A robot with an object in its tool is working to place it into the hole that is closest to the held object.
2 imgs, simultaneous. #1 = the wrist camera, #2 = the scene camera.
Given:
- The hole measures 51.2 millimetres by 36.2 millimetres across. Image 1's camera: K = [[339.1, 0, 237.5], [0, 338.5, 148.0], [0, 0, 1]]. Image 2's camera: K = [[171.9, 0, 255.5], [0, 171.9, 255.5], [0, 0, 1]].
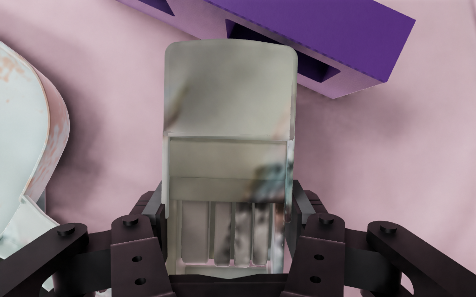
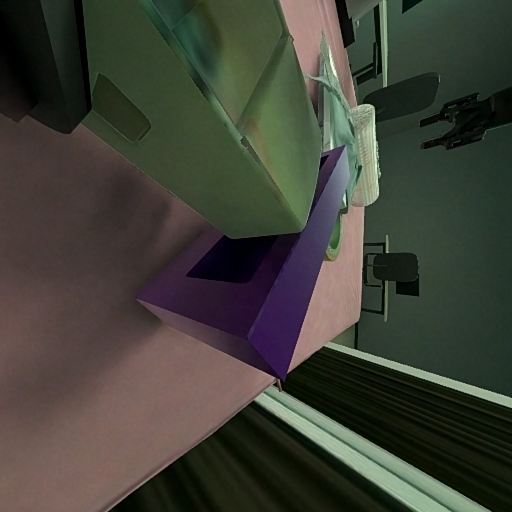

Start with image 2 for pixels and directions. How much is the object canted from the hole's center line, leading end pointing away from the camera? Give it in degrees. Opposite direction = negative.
18
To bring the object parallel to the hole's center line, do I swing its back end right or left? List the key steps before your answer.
Leading end at [279, 195]
50 mm back along its center line: [185, 54]
If it were straight, that would be at [223, 38]
The difference has a component of 45.6 px left
At about 3.81 px/mm, that's 45.6 / 3.81 = 12.0 mm
Its back end leans asin(12.0 / 50) = 14° that way, so its leading end points right
=> Right
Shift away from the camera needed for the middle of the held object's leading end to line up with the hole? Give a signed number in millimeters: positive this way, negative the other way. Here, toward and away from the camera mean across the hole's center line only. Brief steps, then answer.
Image 2: leading end at [279, 195], hole at [244, 238]
Image 1: leading end at [232, 47], hole at [278, 54]
Let g be the gap along the axis, d the offset away from image 2's camera, and s the offset to the right in image 2
s ≈ 22.4 mm
In image 2 it looks 9.1 mm out along the axis: 0.91 g + 0.41 d - 0.06 s = 9.1
In image 1 it looks -18.3 mm across the axis (right is positive): -0.81 d - 0.59 s = -18.3
Solving: g = 8.6 mm, d = 6.3 mm
=> -6.3
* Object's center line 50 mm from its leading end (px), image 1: [228, 168]
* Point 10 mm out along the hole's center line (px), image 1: [269, 74]
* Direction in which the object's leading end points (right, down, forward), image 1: [0.03, -1.00, -0.07]
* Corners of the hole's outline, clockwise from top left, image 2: [242, 215], [298, 204], [247, 284], [183, 276]
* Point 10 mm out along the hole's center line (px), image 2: [234, 219]
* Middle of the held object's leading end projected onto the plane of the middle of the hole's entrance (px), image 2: [285, 212]
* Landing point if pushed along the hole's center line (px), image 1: [241, 28]
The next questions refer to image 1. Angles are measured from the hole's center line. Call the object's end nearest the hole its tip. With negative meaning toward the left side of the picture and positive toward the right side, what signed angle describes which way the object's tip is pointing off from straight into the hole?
-22°
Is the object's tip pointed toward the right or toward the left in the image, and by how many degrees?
Toward the left, 22°
